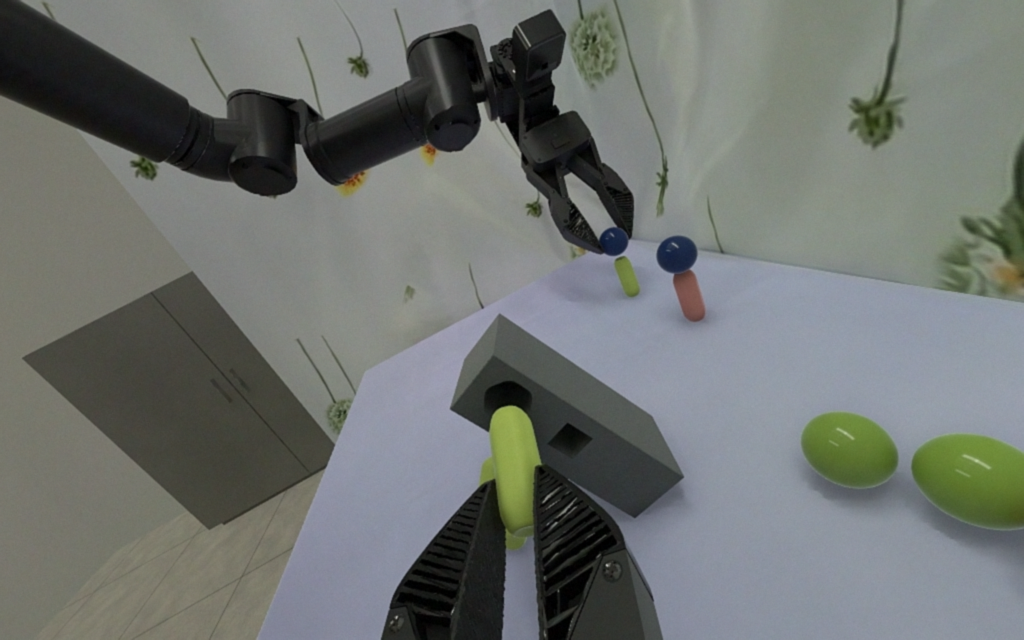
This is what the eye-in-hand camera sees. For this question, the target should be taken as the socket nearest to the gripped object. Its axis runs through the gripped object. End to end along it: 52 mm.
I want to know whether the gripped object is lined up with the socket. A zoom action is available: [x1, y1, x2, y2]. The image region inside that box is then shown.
[370, 370, 600, 600]
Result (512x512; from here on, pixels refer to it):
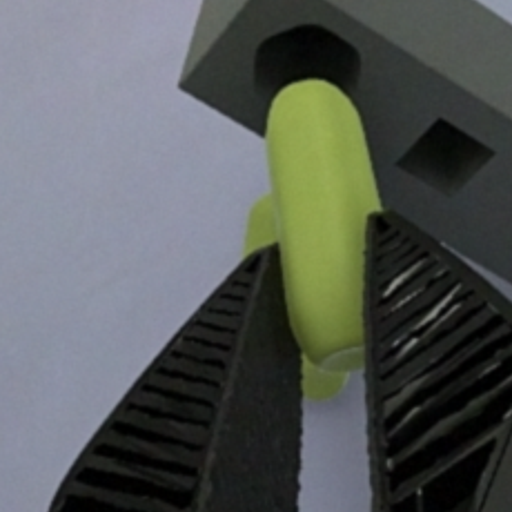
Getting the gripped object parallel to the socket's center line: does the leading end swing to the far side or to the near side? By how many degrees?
20° to the far side
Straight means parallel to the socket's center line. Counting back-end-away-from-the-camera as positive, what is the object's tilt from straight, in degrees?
20 degrees
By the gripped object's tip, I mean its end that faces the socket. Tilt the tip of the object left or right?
Right
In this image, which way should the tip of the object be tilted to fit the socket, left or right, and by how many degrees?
Right, 12 degrees
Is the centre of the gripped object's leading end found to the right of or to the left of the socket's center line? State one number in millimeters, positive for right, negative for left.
0
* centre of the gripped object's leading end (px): (306, 96)
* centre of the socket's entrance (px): (306, 73)
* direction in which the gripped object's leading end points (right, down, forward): [-0.16, -0.67, 0.72]
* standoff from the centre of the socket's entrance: 9 mm
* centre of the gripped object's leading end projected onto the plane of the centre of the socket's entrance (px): (307, 73)
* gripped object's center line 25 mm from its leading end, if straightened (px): (301, 177)
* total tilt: 23°
